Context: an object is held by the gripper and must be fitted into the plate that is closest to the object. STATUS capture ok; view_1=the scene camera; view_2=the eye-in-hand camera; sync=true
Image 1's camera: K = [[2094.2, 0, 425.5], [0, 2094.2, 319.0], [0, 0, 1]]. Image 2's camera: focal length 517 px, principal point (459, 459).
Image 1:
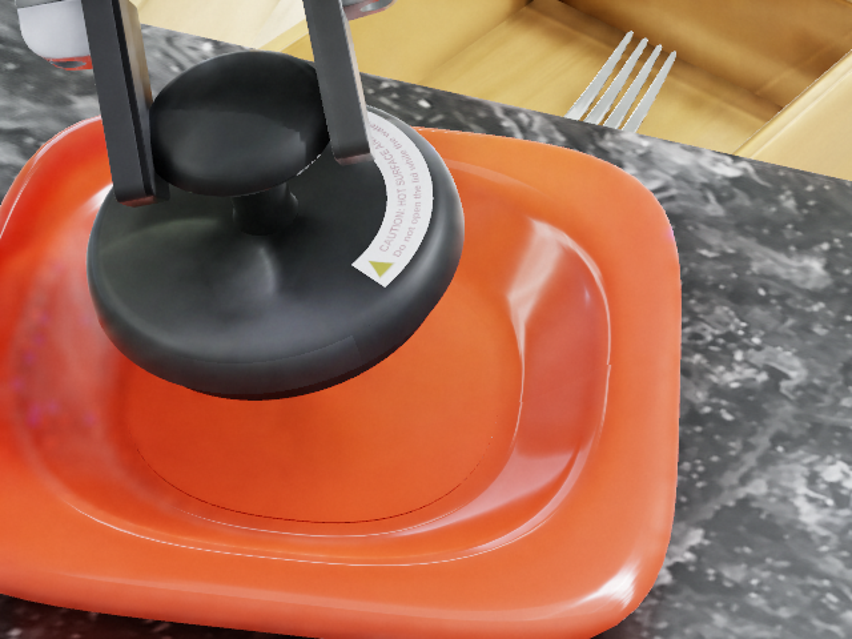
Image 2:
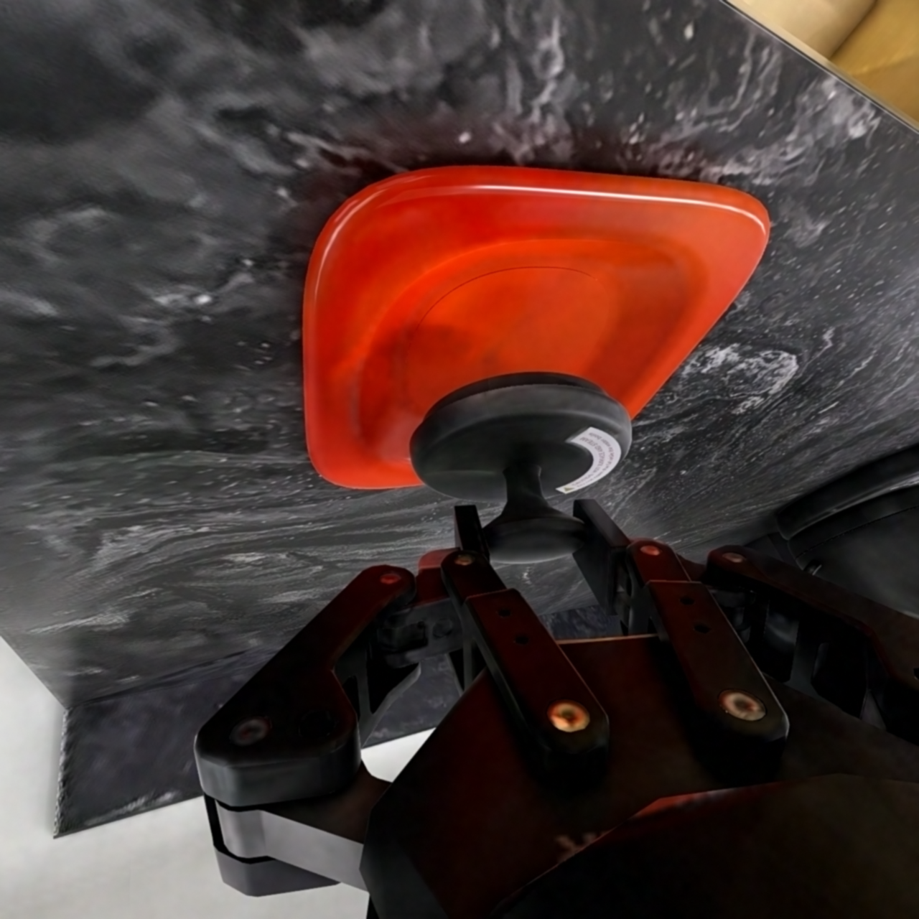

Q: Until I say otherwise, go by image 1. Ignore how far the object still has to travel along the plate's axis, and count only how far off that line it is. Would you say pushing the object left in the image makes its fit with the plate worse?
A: Yes

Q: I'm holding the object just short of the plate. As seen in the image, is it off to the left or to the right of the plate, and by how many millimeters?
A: To the left, 6.7 mm

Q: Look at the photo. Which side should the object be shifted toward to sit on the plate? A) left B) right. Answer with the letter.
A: B

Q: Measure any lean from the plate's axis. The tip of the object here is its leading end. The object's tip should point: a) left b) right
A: a

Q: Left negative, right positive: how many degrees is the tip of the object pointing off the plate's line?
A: 11°

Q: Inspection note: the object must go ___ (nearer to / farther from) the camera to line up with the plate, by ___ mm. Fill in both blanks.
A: Farther from, 1.3 mm

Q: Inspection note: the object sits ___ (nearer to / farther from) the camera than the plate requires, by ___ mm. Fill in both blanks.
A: Nearer to, 1.3 mm

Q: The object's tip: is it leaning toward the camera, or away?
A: away

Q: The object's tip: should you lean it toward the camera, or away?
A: toward
